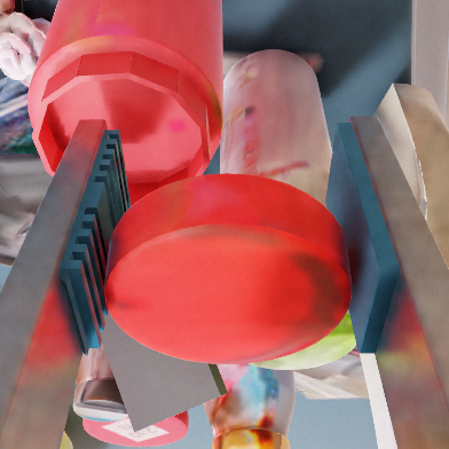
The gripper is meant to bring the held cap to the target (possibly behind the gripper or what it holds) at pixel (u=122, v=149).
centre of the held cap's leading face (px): (227, 258)
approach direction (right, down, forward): [0.01, -0.80, 0.60]
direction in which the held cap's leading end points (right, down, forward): [0.02, -0.78, 0.62]
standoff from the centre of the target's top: 31 mm
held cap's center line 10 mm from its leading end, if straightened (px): (227, 299)
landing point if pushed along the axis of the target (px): (225, 156)
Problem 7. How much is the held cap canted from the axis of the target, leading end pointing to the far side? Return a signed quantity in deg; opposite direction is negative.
+1
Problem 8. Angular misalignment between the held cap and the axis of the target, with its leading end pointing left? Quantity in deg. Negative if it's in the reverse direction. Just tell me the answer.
-1
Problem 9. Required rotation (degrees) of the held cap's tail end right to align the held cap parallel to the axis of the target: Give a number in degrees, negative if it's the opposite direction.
+1
